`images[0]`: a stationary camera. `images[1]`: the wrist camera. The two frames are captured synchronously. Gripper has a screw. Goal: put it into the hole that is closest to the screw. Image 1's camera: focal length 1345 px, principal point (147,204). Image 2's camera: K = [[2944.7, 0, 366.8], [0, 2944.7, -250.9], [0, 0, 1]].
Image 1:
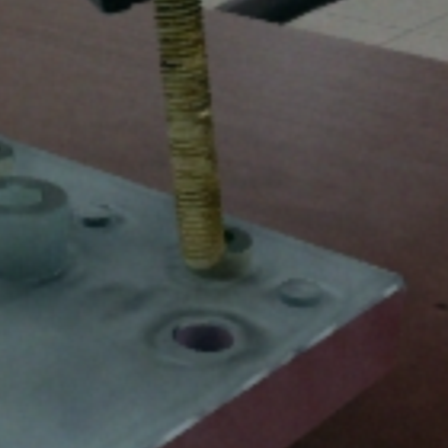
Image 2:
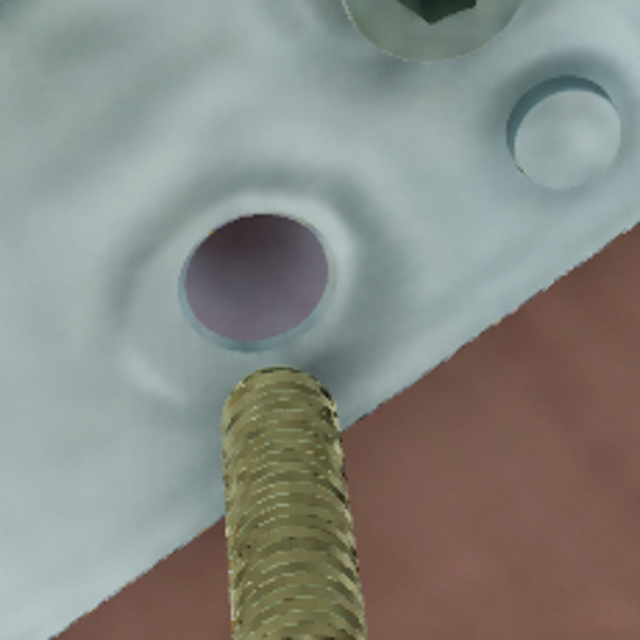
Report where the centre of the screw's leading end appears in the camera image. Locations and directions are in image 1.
(204,261)

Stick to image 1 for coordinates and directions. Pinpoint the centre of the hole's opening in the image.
(205,335)

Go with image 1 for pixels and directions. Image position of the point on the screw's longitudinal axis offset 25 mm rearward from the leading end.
(180,32)

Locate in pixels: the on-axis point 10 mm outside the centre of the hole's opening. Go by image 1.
(210,253)

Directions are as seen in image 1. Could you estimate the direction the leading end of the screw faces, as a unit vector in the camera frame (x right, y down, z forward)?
[0.11, 0.93, 0.34]

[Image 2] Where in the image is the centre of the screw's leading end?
(278,405)

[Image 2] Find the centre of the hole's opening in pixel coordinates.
(258,282)

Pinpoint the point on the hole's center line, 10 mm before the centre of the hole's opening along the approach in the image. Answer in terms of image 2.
(299,408)

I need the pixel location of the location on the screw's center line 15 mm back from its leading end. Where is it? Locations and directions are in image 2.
(297,604)

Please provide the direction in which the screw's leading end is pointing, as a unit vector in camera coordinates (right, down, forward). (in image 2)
[-0.07, -0.28, 0.96]

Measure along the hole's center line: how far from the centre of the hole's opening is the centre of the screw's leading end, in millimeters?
9.2 mm

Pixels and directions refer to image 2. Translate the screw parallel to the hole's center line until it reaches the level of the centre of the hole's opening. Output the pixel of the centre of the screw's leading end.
(242,290)

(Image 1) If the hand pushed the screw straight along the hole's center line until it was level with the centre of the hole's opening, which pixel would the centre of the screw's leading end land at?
(199,337)

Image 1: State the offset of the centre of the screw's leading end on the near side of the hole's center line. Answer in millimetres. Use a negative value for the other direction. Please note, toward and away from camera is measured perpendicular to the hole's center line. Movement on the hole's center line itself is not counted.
0.6

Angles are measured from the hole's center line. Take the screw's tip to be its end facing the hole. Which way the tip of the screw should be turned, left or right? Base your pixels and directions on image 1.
It should be turned to the left.

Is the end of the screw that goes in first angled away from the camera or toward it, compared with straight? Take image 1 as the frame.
toward

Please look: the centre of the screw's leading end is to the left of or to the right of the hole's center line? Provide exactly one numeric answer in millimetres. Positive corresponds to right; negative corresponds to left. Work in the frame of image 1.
-0.6

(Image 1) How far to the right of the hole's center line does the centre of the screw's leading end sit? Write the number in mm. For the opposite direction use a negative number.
-0.6

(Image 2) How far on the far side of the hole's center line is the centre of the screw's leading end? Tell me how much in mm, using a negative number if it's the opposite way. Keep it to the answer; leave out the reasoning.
0.1
